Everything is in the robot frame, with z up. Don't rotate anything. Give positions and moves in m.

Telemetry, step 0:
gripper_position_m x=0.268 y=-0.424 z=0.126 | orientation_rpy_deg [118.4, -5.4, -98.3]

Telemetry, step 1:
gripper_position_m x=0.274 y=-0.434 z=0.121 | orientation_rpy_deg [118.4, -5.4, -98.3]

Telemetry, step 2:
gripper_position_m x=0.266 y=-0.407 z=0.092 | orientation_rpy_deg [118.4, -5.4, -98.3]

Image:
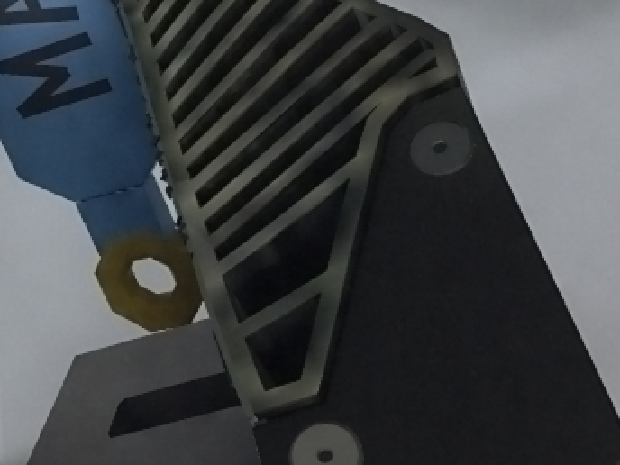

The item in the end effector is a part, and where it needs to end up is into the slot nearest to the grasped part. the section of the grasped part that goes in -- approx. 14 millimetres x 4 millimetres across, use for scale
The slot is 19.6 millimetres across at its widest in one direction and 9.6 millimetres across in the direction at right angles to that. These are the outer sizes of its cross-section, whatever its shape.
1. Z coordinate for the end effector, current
0.092 m
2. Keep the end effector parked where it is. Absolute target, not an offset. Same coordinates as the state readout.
x=0.266 y=-0.407 z=0.092
